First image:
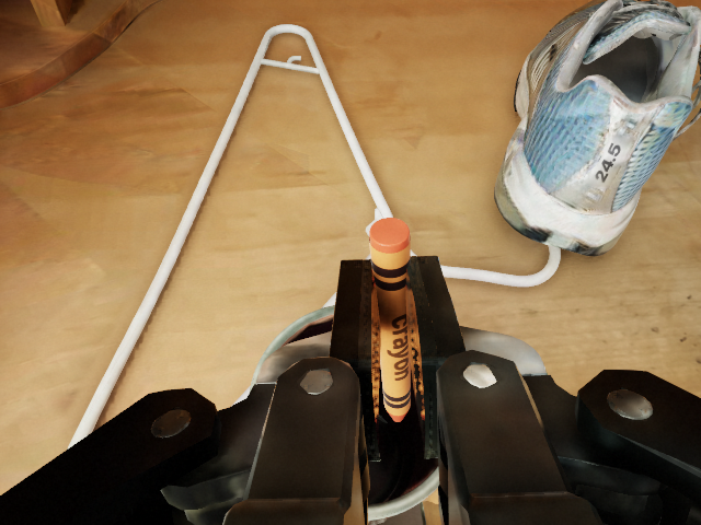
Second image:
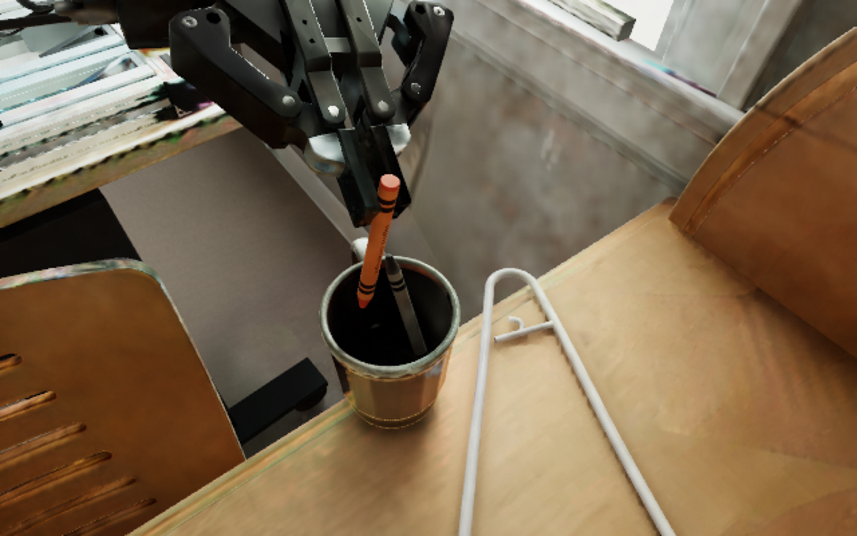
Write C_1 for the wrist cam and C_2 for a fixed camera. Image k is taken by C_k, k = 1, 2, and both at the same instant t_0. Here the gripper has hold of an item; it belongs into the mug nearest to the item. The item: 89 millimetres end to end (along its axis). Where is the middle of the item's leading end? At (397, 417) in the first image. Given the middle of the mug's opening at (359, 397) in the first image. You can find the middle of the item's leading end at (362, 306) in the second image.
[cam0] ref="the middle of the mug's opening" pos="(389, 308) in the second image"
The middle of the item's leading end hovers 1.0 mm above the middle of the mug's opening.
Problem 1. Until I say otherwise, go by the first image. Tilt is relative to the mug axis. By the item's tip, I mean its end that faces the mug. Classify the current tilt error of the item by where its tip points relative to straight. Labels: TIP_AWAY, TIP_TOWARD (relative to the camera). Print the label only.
TIP_TOWARD
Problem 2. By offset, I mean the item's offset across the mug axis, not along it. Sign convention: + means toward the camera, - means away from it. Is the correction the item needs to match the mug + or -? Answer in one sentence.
The correction is -.
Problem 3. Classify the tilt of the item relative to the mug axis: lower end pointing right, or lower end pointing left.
right
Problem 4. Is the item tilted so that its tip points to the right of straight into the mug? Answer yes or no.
yes
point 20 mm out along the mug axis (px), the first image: (365, 373)
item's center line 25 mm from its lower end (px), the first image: (396, 382)
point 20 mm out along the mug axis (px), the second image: (389, 285)
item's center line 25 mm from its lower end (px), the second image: (368, 277)
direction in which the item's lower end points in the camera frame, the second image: [-0.22, 0.61, 0.76]
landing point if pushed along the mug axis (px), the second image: (362, 307)
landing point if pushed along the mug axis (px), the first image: (397, 418)
